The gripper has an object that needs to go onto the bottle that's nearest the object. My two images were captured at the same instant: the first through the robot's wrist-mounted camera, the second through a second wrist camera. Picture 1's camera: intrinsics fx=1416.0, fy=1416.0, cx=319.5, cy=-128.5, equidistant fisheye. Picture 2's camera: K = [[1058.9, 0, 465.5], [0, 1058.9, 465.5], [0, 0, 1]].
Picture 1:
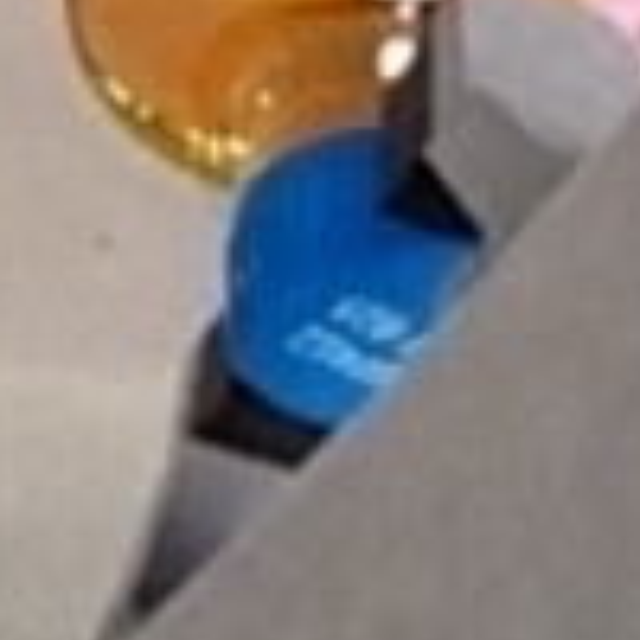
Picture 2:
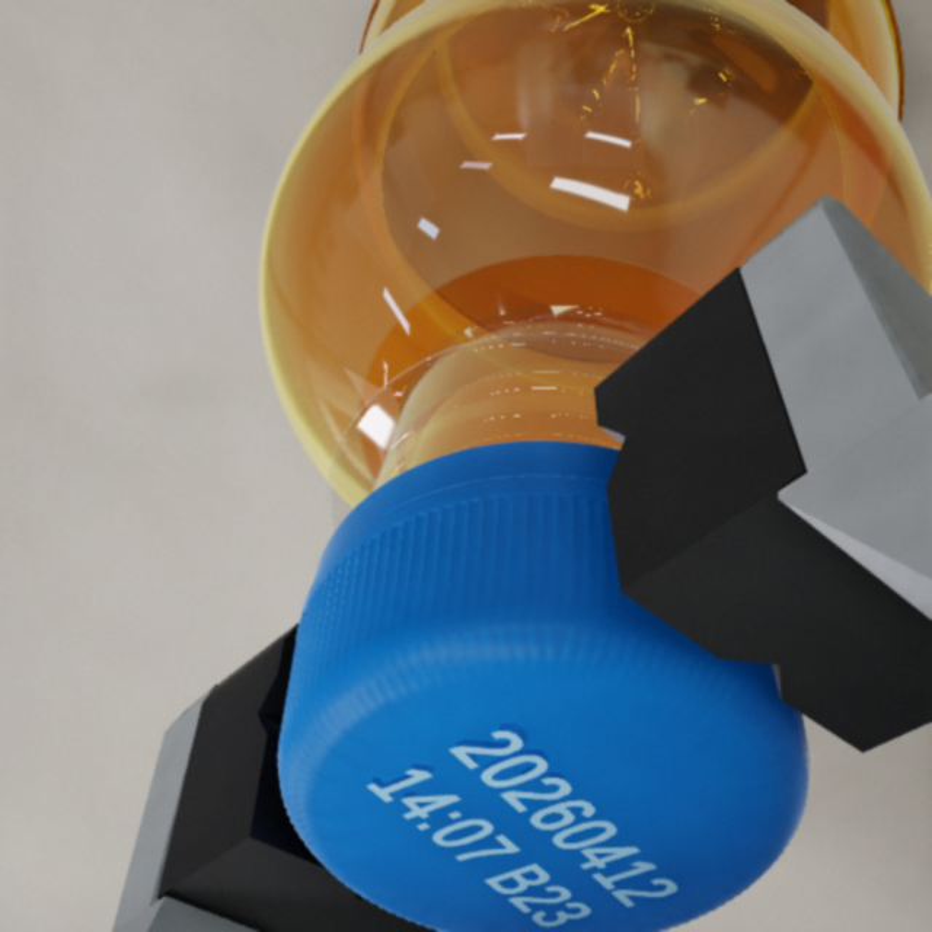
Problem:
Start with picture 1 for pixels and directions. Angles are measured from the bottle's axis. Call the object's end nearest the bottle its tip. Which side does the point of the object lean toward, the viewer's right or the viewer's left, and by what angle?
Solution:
The viewer's right, 6°
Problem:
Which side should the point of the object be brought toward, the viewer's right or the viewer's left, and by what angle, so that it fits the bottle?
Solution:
The viewer's left, 6°
